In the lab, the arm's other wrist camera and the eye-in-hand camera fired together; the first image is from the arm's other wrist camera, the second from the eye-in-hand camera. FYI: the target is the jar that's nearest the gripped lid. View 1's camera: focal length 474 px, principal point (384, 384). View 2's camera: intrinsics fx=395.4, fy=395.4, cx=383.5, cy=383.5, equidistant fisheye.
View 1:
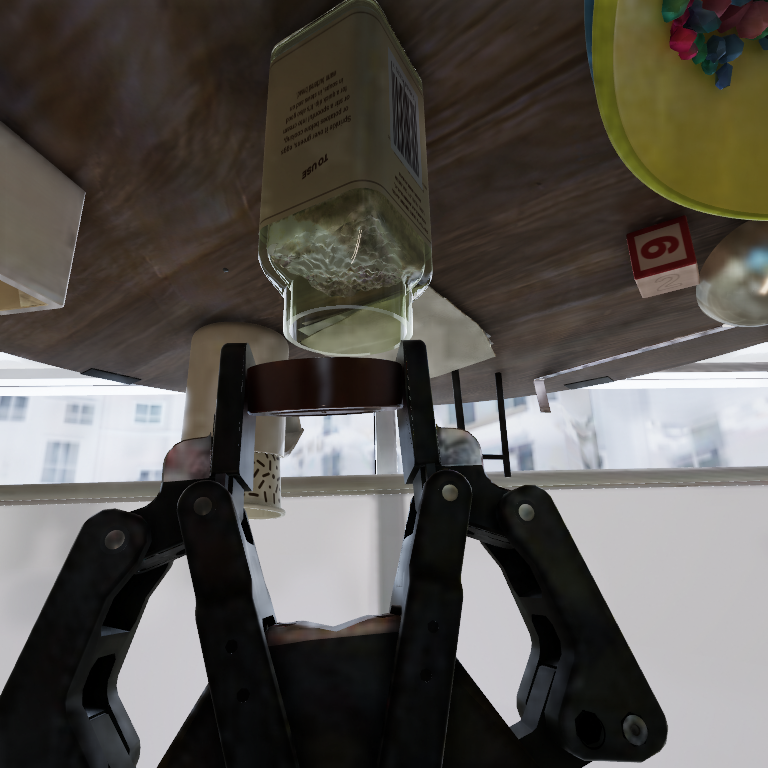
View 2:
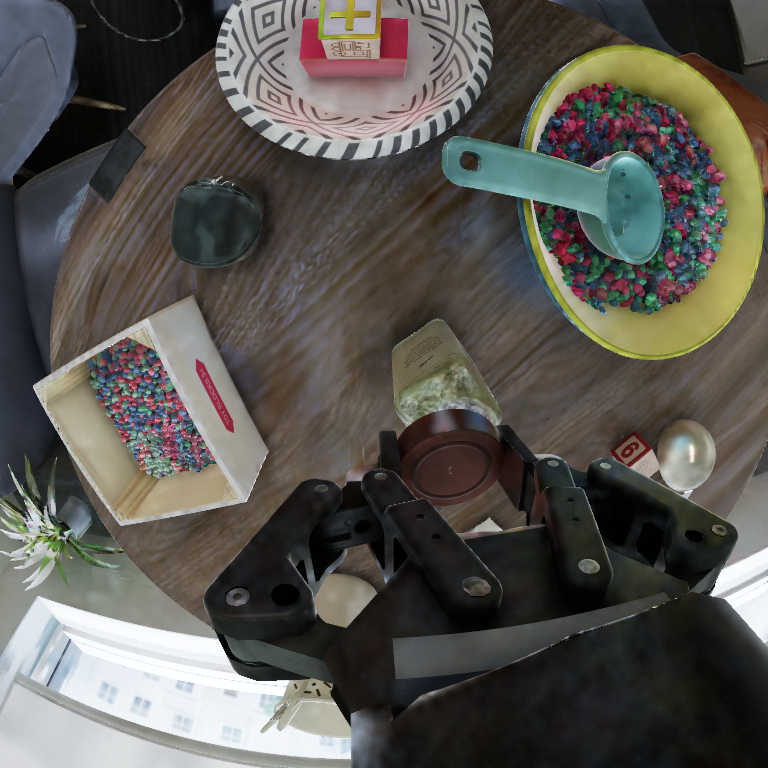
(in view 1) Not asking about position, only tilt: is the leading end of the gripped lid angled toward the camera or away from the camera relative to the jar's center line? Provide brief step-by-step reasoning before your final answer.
If it were straight, the gripped lid would be seen about 71° from end-on
It's seen about 82° from end-on
Its tail end leans 82 - 71 = 11° away from the camera, so its leading end points toward the camera
=> toward
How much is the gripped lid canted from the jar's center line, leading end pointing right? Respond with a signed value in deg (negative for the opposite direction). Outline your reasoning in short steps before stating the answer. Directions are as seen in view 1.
Leading end at (325, 369)
10 mm back along its center line: (326, 403)
If it were straight, that would be at (325, 402)
The difference has a component of 1.6 px right
At about 3.51 px/mm, that's 1.6 / 3.51 = 0.5 mm
Its tail end leans asin(0.5 / 10) = 3° that way, so its leading end points left
=> -3
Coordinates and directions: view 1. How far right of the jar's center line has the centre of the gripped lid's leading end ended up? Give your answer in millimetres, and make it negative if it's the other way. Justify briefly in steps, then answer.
Leading end at (325, 369), jar at (348, 333)
Gap along the axis ≈ 11.2 mm
Pushed straight on, it lands at (326, 333)
Its miss has a component of 22.6 px left
Scale that way ≈ 3.37 px/mm
Offset = 22.6 / 3.37 = 6.7 mm
=> -6.7
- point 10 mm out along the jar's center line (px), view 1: (348, 365)
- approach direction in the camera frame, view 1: [-0.02, -0.96, 0.29]
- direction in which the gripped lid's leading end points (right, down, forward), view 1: [-0.05, -0.99, 0.10]
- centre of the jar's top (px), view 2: (457, 435)
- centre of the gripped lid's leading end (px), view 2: (446, 450)
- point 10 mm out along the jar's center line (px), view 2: (461, 448)
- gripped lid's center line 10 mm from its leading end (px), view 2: (450, 467)
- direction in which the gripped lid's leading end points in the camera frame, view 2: [-0.05, -0.57, 0.82]
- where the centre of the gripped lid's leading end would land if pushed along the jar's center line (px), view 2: (442, 436)
